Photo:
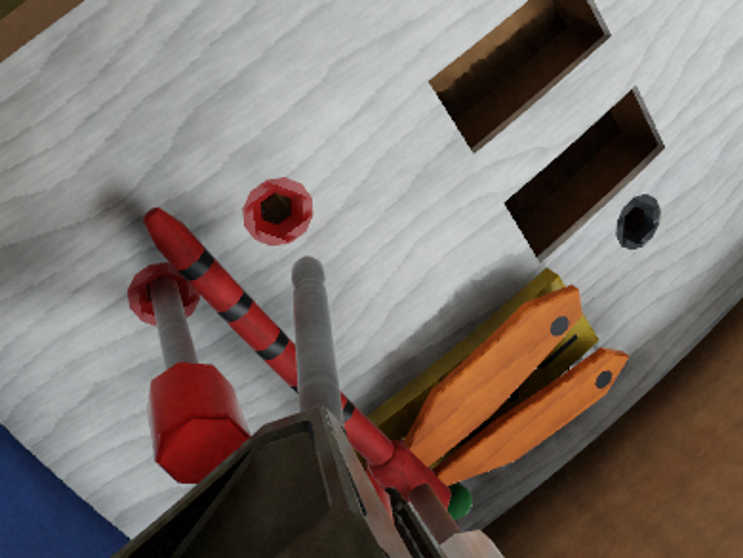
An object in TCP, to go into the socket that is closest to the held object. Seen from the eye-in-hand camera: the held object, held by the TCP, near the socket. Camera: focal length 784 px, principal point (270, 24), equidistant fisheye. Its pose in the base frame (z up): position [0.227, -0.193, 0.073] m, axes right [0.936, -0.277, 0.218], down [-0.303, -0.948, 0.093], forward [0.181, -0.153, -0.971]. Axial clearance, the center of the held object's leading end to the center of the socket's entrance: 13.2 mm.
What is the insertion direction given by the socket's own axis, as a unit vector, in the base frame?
[0.00, 0.00, -1.00]
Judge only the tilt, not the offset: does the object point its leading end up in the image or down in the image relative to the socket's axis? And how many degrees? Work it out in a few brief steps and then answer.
Leading end at (306, 260)
20 mm back along its center line: (315, 357)
If it were straight, that would be at (358, 332)
The difference has a component of 23.0 px down in the image
At about 8.39 px/mm, that's 23.0 / 8.39 = 2.7 mm
Its tail end leans asin(2.7 / 20) = 8° that way, so its leading end points up in the image
Final answer: 8° up
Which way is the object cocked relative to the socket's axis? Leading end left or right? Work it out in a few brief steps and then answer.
Leading end at (306, 260)
20 mm back along its center line: (315, 357)
If it were straight, that would be at (358, 332)
The difference has a component of 39.9 px left
At about 9.48 px/mm, that's 39.9 / 9.48 = 4.2 mm
Its tail end leans asin(4.2 / 20) = 12° that way, so its leading end points right
Final answer: Right
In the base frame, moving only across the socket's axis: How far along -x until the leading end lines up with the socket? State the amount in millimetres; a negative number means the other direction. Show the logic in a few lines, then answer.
Move right ≈ -0.5 mm, along [0.96, -0.28, 0.00]
Move down in the image ≈ -2.0 mm, along [-0.28, -0.96, 0.00]
x: -0.5 × 0.96 + -2.0 × -0.28 = 0.1 mm
Final answer: -0.1
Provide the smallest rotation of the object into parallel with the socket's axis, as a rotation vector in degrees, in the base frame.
[-4, 14, 0]
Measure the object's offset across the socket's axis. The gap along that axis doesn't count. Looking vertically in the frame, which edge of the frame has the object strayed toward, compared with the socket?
The bottom edge
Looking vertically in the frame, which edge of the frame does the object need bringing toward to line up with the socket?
The top edge
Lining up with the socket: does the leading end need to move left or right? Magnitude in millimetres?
0.5 mm left
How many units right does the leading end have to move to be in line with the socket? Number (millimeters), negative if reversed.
-0.5
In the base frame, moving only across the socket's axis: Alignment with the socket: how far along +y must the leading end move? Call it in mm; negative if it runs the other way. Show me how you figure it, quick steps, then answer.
Move right ≈ -0.5 mm, along [0.96, -0.28, 0.00]
Move down in the image ≈ -2.0 mm, along [-0.28, -0.96, 0.00]
y: -0.5 × -0.28 + -2.0 × -0.96 = 2.1 mm
Final answer: 2.1
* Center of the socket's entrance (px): (278, 212)
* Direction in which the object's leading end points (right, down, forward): [-0.01, -0.23, 0.97]
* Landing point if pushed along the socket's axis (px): (281, 225)
